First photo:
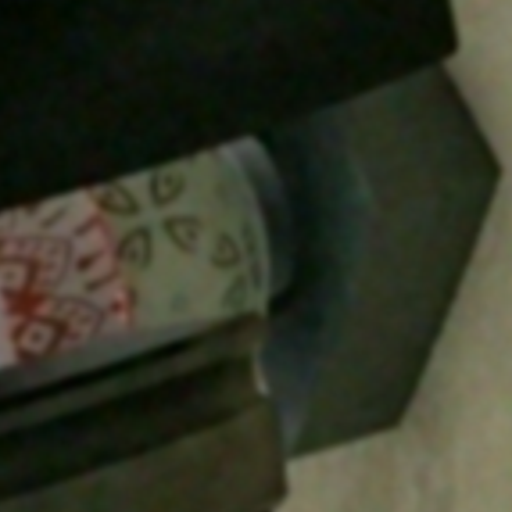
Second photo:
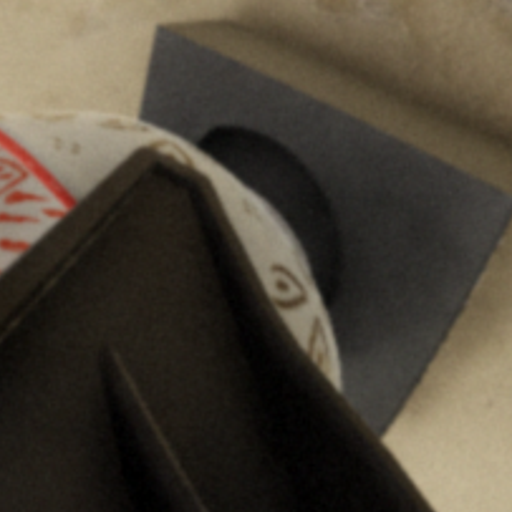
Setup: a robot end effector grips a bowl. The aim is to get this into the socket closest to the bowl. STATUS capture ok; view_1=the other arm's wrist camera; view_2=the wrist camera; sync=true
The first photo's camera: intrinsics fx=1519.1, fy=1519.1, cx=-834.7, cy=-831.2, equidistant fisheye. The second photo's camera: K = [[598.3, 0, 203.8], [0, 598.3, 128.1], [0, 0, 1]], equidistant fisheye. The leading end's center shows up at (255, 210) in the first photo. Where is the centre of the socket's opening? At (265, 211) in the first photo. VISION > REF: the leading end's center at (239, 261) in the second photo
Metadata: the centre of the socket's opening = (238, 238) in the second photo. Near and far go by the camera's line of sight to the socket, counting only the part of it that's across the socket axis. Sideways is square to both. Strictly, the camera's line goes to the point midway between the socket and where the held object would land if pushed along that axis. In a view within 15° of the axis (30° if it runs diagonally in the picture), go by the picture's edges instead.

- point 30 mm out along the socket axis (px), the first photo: (160, 238)
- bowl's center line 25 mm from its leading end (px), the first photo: (170, 248)
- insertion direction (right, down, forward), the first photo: [0.94, -0.18, -0.30]
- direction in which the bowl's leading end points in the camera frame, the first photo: [0.96, -0.25, -0.13]
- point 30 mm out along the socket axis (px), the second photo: (160, 281)
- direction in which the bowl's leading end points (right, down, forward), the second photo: [0.69, -0.33, 0.64]
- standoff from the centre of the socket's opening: 4.7 mm
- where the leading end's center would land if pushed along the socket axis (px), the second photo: (249, 255)
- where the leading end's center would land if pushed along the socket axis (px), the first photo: (271, 206)

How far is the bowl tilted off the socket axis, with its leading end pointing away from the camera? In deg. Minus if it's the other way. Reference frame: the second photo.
-10
